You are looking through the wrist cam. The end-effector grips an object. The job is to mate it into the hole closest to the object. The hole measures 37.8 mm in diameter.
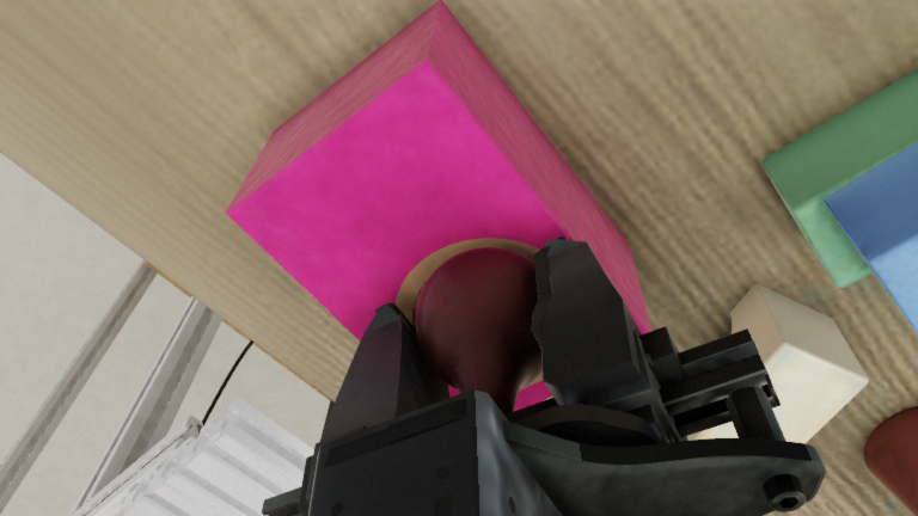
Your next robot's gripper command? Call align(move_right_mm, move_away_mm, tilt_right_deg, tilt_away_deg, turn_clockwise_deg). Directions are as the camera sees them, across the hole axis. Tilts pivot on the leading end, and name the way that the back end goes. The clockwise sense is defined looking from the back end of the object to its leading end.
align(0.3, 8.7, -1, 1, 0)
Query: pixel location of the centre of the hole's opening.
[489, 320]
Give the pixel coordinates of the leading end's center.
[488, 298]
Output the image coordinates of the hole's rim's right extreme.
[568, 321]
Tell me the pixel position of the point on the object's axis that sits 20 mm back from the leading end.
[489, 351]
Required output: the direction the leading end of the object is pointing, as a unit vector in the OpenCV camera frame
[0.03, -0.53, 0.85]
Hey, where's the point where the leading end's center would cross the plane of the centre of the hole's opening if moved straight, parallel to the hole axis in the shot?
[489, 290]
